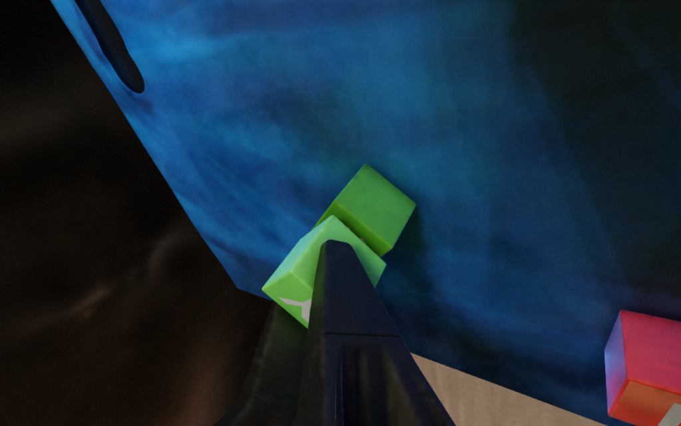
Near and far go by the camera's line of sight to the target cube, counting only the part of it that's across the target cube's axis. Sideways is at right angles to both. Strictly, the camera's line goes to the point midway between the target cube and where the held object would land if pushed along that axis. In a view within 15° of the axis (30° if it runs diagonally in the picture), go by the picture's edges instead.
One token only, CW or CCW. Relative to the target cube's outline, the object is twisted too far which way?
CW
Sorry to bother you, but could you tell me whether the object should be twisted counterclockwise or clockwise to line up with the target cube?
Counterclockwise
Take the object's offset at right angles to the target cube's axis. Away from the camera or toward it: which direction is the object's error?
Away from the camera.
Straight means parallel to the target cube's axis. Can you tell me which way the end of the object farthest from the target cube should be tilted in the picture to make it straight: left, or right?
Left
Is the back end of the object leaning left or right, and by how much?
Right, 2°
